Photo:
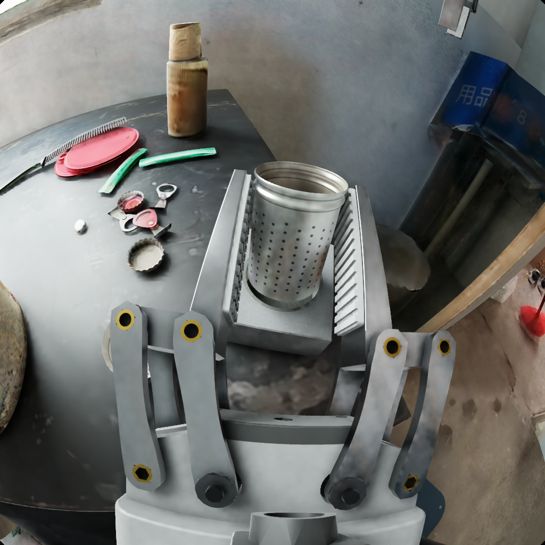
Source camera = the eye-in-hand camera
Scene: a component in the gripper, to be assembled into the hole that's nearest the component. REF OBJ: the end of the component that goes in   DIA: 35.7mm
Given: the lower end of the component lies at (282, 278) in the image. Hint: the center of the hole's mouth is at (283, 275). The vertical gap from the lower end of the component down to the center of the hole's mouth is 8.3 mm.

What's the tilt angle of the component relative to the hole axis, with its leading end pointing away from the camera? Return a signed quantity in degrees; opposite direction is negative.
-15
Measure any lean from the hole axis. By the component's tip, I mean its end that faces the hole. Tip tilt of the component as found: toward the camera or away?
As found, the tip is tilted 15° toward the camera.
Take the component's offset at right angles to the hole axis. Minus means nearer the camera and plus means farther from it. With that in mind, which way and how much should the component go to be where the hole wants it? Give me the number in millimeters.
+8 mm
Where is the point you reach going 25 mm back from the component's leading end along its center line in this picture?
(291, 235)
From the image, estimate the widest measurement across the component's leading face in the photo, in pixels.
70
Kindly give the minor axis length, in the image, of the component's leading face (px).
45
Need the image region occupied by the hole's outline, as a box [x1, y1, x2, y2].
[245, 246, 319, 308]
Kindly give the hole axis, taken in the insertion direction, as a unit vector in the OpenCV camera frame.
[-0.11, 0.57, 0.81]
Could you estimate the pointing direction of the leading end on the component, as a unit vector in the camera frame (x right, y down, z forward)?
[-0.12, 0.77, 0.63]
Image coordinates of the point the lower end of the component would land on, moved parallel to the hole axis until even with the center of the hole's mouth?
(280, 286)
